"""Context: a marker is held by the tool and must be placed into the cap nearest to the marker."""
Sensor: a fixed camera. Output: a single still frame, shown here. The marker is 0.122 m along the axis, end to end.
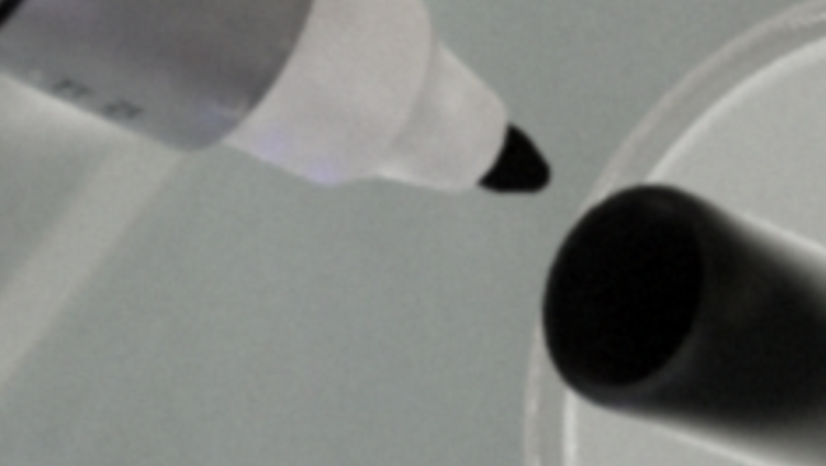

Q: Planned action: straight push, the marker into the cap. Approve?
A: No. Swing the marker's tail end 3 degrees toward the bottom of the picture and 6 degrees toward the viewer, pivoting on its leading end. Move the marker 4.7 mm toward the bottom of the picture. Then guide it straight in.
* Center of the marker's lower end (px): (544, 180)
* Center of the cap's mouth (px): (625, 292)
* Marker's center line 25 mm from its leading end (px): (217, 11)
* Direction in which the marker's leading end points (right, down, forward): [0.66, 0.32, 0.68]
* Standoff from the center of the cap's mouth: 11.6 mm
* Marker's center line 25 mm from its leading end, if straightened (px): (230, 39)
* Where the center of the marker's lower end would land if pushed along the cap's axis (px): (655, 230)
